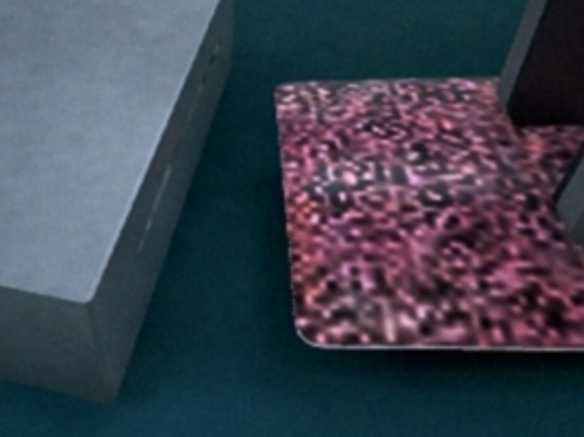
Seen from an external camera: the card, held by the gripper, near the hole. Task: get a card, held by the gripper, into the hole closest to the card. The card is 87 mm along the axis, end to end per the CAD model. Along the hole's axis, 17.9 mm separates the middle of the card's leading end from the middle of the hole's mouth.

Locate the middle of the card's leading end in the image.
(283, 183)
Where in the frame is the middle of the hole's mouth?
(186, 124)
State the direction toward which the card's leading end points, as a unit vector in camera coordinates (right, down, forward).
[-1.00, 0.01, 0.09]
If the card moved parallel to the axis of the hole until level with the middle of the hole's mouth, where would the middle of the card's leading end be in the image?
(175, 166)
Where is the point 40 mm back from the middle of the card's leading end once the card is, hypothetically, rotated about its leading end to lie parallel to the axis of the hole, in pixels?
(554, 226)
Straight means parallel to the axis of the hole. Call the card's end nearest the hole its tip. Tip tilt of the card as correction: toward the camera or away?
As correction, the tip should be tilted 6° away from the camera.
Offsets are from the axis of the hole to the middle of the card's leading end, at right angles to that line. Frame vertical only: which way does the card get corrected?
Toward the top
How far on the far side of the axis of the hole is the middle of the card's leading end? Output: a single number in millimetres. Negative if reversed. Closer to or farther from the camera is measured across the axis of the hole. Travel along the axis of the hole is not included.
-3.3
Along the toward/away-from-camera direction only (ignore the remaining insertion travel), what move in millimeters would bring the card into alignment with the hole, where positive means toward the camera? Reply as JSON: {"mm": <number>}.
{"mm": -3.3}
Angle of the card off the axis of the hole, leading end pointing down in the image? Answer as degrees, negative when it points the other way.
+10
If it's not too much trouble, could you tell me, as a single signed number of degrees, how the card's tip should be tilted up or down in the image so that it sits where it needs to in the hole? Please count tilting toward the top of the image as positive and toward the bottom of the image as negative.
+10°
